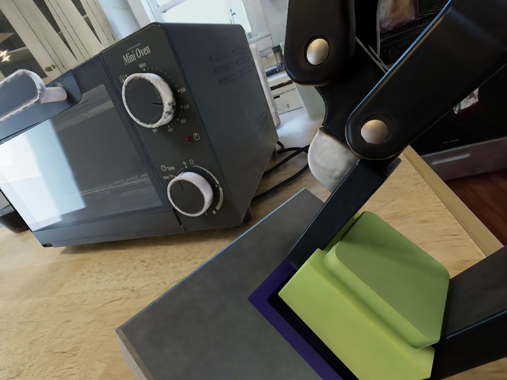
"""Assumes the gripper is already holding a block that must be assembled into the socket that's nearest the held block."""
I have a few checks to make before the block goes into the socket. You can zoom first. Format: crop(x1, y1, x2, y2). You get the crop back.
crop(240, 140, 480, 380)
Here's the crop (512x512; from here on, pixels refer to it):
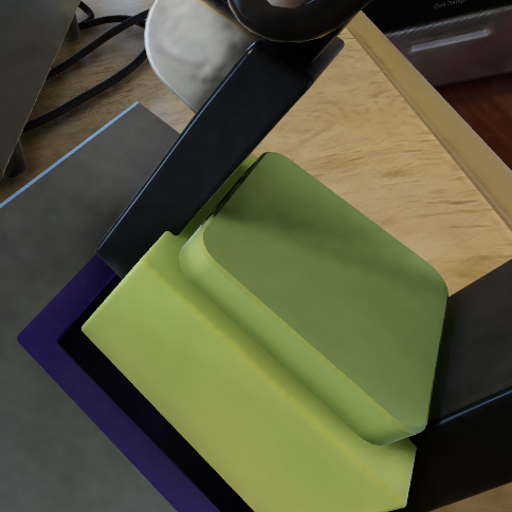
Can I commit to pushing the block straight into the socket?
Yes. It's lined up and straight, so slide it straight in.
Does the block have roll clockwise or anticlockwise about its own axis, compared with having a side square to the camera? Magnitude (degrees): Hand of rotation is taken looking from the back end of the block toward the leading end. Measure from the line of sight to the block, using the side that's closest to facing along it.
Anticlockwise, 15.0°
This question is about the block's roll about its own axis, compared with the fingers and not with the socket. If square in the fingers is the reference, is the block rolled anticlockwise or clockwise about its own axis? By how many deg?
Clockwise, 0.2°
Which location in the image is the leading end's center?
(221, 342)
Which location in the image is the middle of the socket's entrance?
(217, 349)
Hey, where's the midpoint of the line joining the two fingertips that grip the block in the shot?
(238, 331)
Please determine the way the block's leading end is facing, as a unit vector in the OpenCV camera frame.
[-0.30, 0.70, 0.65]
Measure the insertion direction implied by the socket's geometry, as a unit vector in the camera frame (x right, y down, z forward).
[-0.28, 0.70, 0.66]
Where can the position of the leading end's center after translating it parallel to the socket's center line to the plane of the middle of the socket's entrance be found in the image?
(215, 347)
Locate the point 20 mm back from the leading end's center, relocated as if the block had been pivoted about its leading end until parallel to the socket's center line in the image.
(307, 277)
